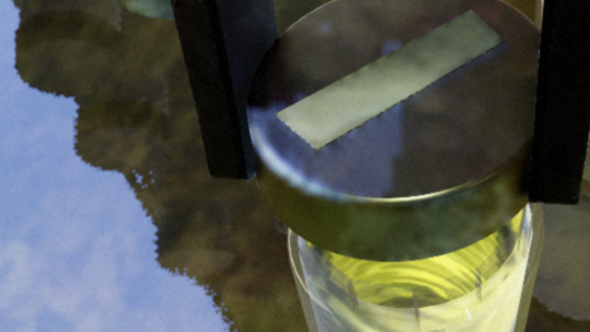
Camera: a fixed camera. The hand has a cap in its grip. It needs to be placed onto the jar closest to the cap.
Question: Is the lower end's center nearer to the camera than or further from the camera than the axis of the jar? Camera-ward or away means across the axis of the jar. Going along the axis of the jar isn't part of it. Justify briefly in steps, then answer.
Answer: Lower end at [399, 143], jar at [407, 183]
Gap along the axis ≈ 2.7 mm
Pushed straight on, it lands at [400, 153]
Its miss has a component of 30.1 px further from the camera
Scale that way ≈ 5.28 px/mm
Offset = 30.1 / 5.28 = 5.7 mm
Final answer: further
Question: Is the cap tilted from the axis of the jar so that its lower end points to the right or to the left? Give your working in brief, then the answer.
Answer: Lower end at [399, 143]
10 mm back along its center line: [395, 97]
If it were straight, that would be at [393, 103]
The difference has a component of 2.3 px to the right
At about 6.92 px/mm, that's 2.3 / 6.92 = 0.3 mm
Its top leans asin(0.3 / 10) = 2° that way, so its lower end points to the left
Final answer: left
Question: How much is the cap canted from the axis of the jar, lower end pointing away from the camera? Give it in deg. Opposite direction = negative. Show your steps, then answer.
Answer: If it were straight, the cap would be seen about 36° from end-on
It's seen about 42° from end-on
Its top leans 42 - 36 = 6° further from the camera, so its lower end points nearer to the camera
Final answer: -6
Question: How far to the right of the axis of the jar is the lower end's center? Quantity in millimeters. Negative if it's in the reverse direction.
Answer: -0.5
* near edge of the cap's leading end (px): [415, 262]
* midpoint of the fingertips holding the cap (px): [401, 170]
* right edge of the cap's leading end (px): [550, 122]
